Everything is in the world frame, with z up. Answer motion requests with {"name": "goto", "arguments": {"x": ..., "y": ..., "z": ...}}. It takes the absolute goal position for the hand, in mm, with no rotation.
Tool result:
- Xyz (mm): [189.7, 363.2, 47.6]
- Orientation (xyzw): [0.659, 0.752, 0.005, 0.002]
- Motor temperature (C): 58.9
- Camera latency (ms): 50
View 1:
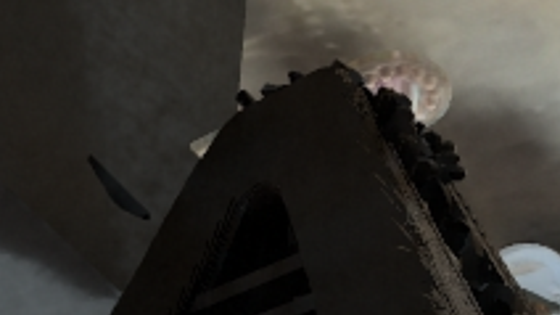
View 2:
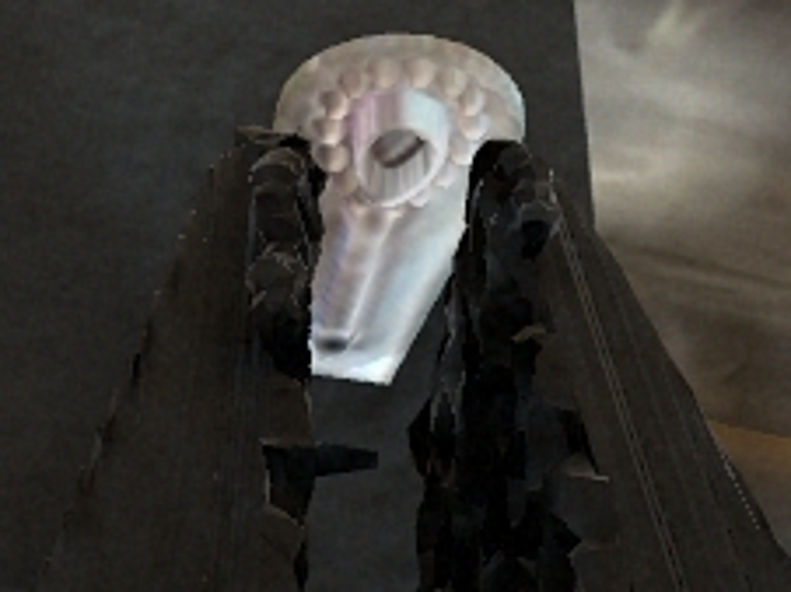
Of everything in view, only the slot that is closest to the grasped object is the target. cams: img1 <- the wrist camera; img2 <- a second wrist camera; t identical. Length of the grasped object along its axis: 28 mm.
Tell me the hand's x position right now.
189.7
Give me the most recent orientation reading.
[0.659, 0.752, 0.005, 0.002]
